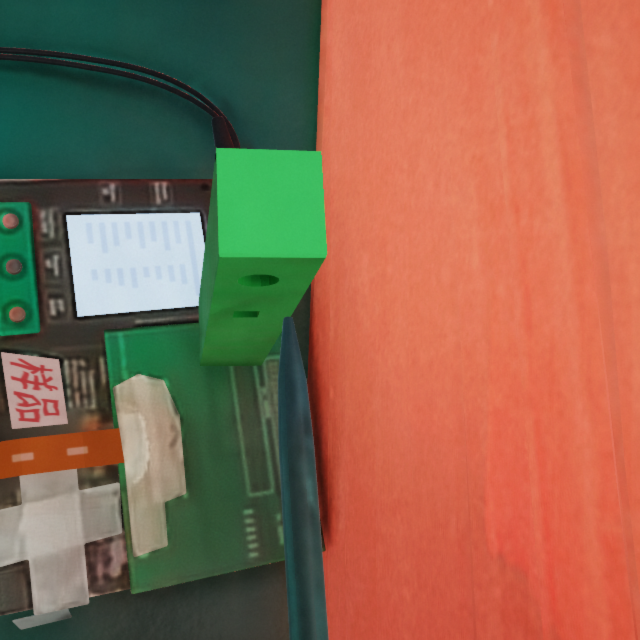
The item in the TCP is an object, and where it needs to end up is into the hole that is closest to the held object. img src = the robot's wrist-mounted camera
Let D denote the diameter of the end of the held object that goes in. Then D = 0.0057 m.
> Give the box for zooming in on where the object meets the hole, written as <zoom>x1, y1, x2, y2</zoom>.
<zoom>170, 210, 400, 440</zoom>
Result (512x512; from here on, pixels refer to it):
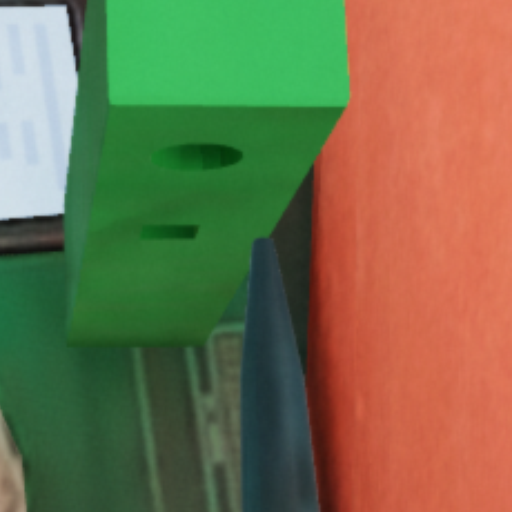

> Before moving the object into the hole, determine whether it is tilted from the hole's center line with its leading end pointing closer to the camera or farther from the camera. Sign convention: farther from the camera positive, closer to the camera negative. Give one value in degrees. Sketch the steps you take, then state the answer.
Leading end at (262, 238)
20 mm back along its center line: (277, 461)
If it were straight, that would be at (272, 466)
The difference has a component of 2.7 px closer to the camera
At about 1.3 px/mm, that's 2.7 / 1.3 = 2.1 mm
Its back end leans asin(2.1 / 20) = 6° that way, so its leading end points farther from the camera
Answer: 6

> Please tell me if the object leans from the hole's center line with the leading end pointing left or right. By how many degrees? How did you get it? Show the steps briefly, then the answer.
Leading end at (262, 238)
20 mm back along its center line: (277, 461)
If it were straight, that would be at (272, 466)
The difference has a component of 4.0 px right
At about 11.78 px/mm, that's 4.0 / 11.78 = 0.3 mm
Its back end leans asin(0.3 / 20) = 1° that way, so its leading end points left
Answer: Left, 1 degree

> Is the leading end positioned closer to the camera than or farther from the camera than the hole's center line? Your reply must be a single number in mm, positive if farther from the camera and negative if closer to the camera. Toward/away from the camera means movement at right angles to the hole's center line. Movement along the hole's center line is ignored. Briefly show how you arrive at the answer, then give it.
Leading end at (262, 238), hole at (196, 157)
Gap along the axis ≈ 6.9 mm
Pushed straight in, it lands at (259, 163)
Its miss has a component of 9.0 px farther from the camera
Scale that way ≈ 3.2 px/mm
Offset = 9.0 / 3.2 = 2.8 mm
Answer: 2.8

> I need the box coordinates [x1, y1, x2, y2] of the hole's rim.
[148, 143, 243, 170]

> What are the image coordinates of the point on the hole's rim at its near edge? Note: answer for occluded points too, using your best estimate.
(195, 143)

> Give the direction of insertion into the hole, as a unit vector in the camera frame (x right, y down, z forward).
[-0.05, -0.97, 0.23]

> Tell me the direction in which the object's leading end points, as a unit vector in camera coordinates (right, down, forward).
[-0.08, -0.94, 0.33]

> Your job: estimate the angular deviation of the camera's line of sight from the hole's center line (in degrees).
73 degrees
